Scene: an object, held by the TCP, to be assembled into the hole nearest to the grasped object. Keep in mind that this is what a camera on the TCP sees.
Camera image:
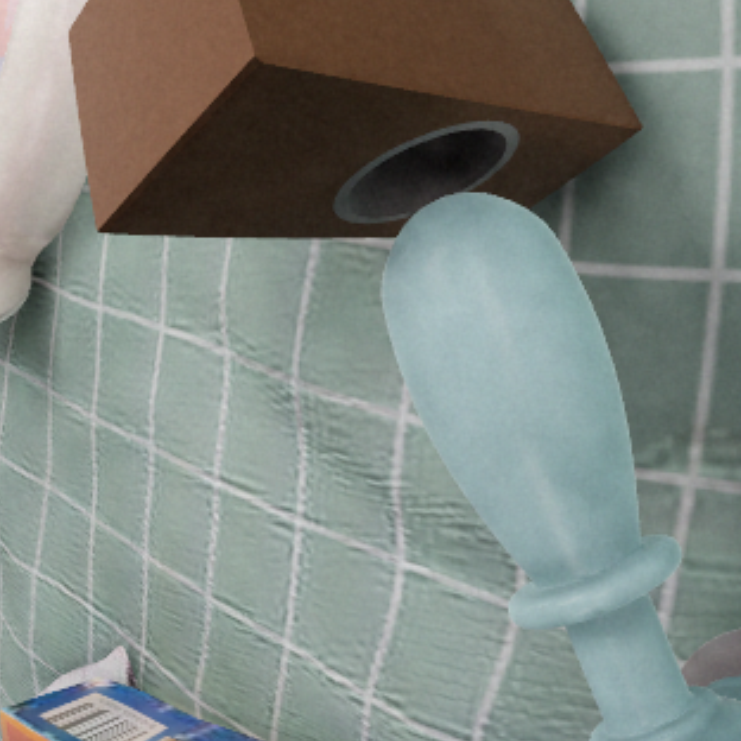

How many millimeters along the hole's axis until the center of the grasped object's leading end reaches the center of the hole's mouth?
10.9 mm
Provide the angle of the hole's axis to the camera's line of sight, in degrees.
69
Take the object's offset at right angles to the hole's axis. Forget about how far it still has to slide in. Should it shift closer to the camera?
No
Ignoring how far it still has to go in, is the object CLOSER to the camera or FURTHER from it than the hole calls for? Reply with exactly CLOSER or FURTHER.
CLOSER
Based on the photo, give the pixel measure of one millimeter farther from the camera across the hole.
1.9
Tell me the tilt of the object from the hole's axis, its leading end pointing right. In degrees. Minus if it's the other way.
1
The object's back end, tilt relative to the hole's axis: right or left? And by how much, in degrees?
1 deg left
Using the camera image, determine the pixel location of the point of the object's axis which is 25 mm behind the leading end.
(496, 341)
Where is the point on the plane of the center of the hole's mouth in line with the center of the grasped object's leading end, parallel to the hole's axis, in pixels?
(418, 147)
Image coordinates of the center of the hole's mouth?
(427, 176)
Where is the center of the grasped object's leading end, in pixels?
(441, 202)
